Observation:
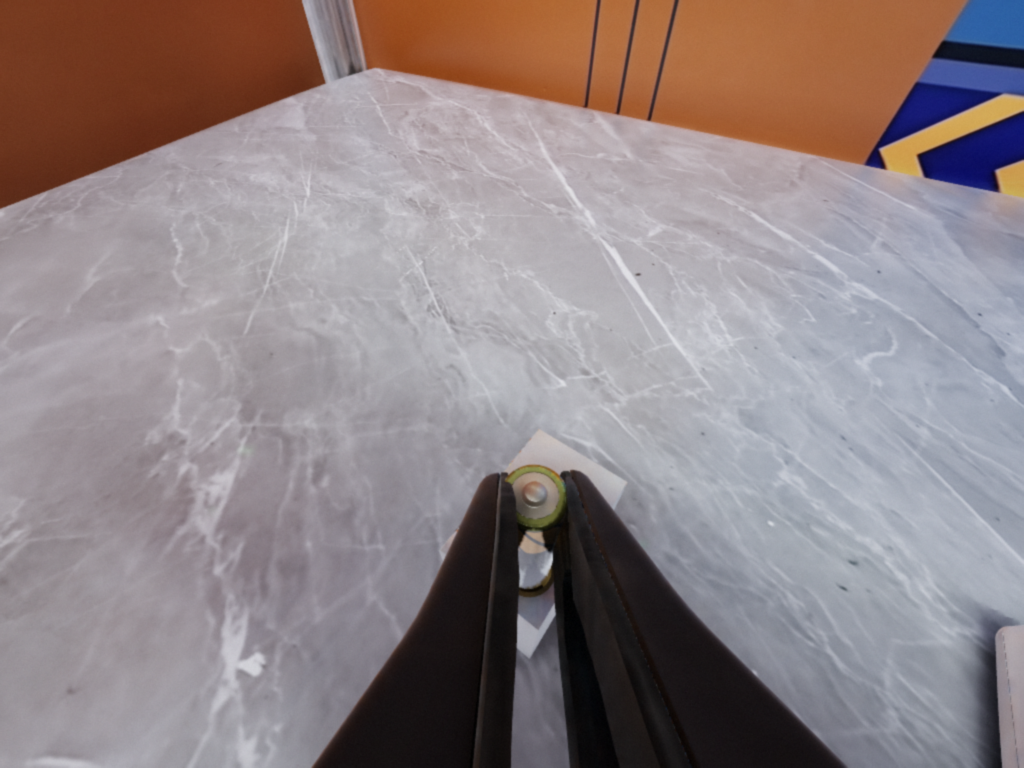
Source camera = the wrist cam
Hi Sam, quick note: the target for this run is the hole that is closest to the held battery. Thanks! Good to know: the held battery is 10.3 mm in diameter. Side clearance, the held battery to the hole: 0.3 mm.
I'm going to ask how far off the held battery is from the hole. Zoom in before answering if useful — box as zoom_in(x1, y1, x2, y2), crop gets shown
zoom_in(450, 470, 600, 620)
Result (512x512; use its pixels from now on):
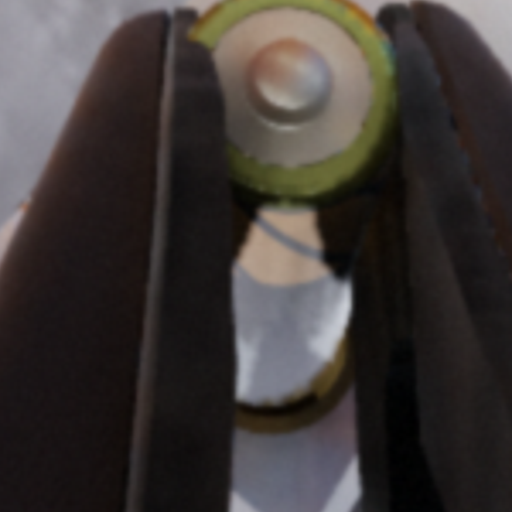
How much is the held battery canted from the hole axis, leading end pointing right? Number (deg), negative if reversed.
0
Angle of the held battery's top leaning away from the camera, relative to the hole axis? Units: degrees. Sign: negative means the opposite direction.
-3
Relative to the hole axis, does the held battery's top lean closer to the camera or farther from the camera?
Closer
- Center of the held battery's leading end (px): (265, 326)
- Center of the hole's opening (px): (268, 331)
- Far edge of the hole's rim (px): (278, 252)
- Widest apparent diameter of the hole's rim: 166 px
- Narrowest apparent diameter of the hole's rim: 156 px
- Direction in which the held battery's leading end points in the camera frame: [0.01, 0.60, 0.80]
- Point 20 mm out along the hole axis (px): (281, 233)
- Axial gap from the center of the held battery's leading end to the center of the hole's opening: 2 mm
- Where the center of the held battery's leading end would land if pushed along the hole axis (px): (264, 336)
